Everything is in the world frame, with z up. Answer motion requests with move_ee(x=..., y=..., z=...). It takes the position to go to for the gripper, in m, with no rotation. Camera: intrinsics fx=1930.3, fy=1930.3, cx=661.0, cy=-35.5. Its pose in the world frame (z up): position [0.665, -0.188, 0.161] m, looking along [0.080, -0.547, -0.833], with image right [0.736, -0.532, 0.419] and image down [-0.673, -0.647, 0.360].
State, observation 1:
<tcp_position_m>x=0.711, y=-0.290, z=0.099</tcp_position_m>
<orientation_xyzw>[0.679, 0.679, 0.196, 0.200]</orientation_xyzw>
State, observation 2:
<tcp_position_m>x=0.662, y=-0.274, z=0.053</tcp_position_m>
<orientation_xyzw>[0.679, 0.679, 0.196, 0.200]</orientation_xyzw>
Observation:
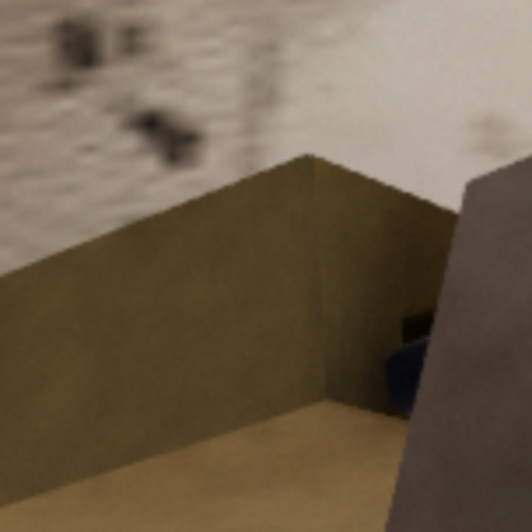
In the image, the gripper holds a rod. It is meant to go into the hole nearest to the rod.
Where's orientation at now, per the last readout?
[0.679, 0.679, 0.196, 0.200]
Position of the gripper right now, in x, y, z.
x=0.662, y=-0.274, z=0.053
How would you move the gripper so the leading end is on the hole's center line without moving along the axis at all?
move_ee(x=0.665, y=-0.276, z=0.049)
